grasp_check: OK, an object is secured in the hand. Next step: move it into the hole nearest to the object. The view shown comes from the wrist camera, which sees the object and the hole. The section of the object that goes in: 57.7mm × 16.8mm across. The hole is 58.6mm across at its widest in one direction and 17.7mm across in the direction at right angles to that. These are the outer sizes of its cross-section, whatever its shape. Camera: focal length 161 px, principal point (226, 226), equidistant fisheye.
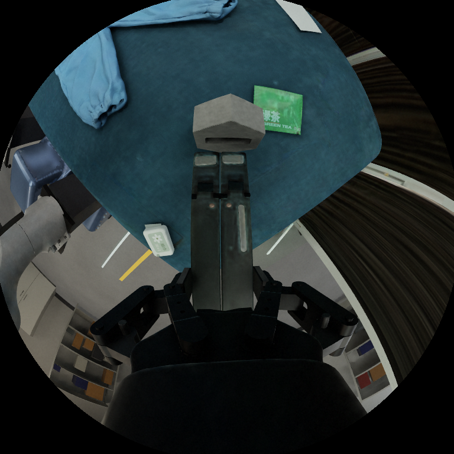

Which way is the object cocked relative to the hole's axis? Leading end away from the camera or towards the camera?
Away
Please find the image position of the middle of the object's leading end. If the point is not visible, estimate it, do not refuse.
(220, 154)
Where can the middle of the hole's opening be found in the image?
(228, 140)
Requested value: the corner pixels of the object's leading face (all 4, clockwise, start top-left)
(194, 151), (245, 151), (243, 158), (196, 158)
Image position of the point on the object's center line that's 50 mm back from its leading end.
(219, 195)
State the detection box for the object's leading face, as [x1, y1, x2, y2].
[194, 151, 245, 158]
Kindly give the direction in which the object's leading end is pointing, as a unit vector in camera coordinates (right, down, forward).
[-0.01, -0.99, 0.16]
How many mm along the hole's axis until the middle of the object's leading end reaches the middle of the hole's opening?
26.9 mm
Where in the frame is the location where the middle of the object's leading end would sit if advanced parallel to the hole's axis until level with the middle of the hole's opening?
(219, 134)
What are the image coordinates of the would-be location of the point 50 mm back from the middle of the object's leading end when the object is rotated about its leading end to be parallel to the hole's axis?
(220, 197)
